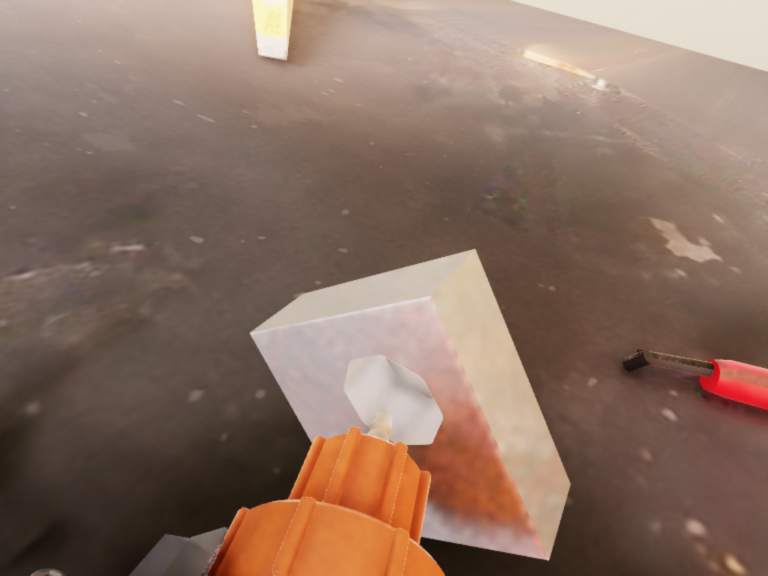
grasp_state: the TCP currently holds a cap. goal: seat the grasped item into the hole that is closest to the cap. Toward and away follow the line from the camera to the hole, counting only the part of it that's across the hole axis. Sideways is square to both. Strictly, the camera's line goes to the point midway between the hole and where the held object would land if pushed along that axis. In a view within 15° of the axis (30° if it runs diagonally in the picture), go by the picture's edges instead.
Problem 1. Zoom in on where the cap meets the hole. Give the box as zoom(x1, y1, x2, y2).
zoom(230, 186, 620, 576)
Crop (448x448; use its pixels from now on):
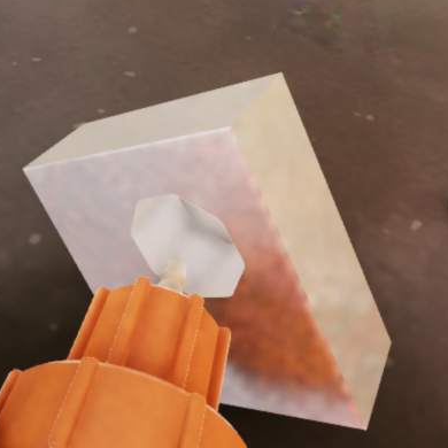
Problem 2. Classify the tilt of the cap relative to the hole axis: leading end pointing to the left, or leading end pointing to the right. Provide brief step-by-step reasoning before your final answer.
Leading end at [177, 264]
50 mm back along its center line: [129, 424]
If it were straight, that would be at [76, 395]
The difference has a component of 59.9 px to the right
At about 4.18 px/mm, that's 59.9 / 4.18 = 14.3 mm
Its tail end leans asin(14.3 / 50) = 17° that way, so its leading end points to the left
Answer: Left
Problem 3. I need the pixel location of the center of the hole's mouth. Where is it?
[184, 248]
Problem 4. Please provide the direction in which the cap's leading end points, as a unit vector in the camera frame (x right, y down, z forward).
[0.23, -0.56, 0.79]
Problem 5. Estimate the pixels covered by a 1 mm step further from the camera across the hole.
1.9
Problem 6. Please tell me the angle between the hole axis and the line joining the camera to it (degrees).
52
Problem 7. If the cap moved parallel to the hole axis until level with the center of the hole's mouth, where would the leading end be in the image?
[188, 250]
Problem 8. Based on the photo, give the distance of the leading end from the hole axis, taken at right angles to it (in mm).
1.7
